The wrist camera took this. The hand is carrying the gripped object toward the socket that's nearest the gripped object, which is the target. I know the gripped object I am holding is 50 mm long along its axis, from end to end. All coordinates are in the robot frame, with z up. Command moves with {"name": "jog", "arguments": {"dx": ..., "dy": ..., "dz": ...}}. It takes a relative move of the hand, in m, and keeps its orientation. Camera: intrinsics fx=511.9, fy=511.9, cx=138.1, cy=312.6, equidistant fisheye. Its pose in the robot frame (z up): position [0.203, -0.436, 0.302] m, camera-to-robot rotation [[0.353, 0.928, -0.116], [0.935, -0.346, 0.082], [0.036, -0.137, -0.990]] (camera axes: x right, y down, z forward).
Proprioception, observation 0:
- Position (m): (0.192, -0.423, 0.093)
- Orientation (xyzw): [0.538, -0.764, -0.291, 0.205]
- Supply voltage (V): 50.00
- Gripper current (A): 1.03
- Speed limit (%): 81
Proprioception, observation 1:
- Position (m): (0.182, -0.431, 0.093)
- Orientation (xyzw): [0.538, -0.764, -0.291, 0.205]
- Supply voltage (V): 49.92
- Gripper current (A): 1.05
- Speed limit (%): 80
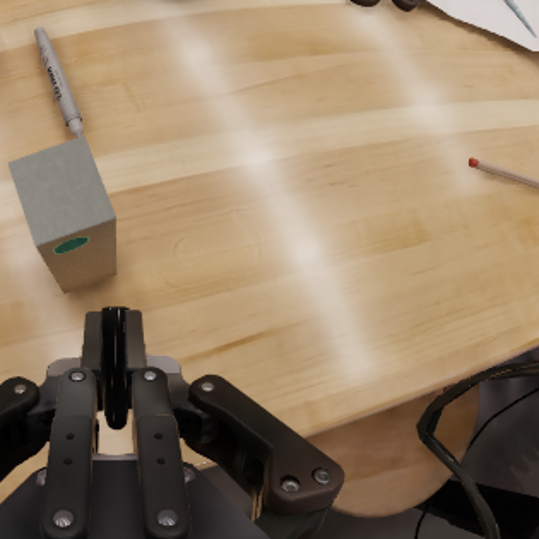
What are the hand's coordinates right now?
(0.182, -0.431, 0.093)
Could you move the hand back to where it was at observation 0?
{"name": "jog", "arguments": {"dx": 0.010, "dy": 0.008, "dz": 0.000}}
